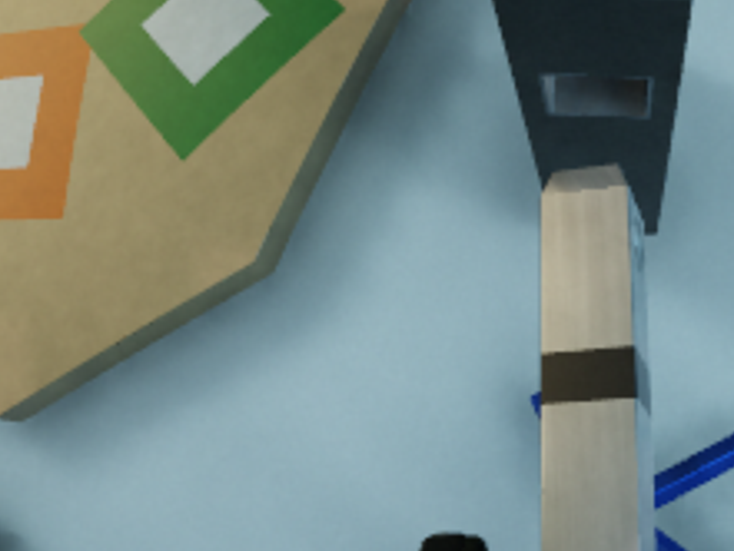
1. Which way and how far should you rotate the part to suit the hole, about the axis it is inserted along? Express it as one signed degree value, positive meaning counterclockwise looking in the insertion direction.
-11°

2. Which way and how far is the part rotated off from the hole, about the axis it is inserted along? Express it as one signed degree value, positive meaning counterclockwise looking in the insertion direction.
+11°

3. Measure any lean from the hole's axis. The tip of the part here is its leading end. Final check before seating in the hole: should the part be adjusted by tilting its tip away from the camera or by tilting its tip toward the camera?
It should be adjusted by tilting its tip 11° toward the camera.

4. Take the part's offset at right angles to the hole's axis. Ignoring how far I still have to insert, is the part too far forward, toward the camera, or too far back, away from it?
It's too far back.

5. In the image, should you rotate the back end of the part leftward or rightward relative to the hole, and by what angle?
Leftward, 4°

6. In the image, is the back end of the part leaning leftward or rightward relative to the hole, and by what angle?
Rightward, 4°

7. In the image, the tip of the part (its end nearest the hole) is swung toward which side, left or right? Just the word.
left
